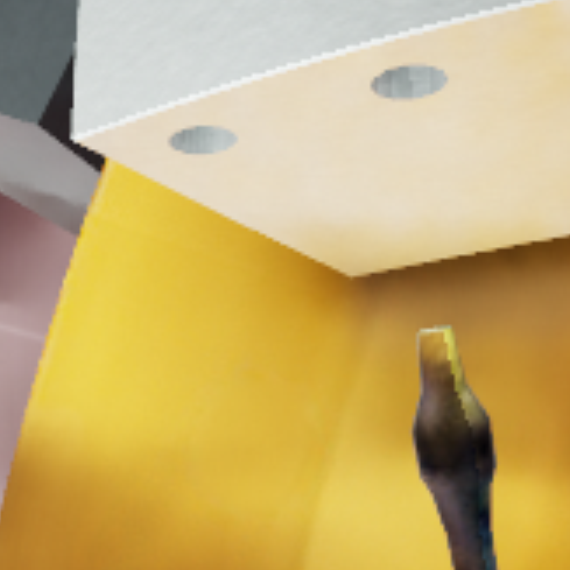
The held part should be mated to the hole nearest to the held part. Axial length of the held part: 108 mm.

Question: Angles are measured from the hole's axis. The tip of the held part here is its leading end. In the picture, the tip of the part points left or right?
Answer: left
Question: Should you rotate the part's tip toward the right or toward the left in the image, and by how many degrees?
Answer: Toward the right, 3°
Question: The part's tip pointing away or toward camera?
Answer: toward
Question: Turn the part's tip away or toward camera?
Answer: away
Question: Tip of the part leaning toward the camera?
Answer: Yes
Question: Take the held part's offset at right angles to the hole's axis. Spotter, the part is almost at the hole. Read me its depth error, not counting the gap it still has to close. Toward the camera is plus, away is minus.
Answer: +2.1 mm
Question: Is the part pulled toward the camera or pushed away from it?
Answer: pulled
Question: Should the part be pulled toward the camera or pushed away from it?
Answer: pushed
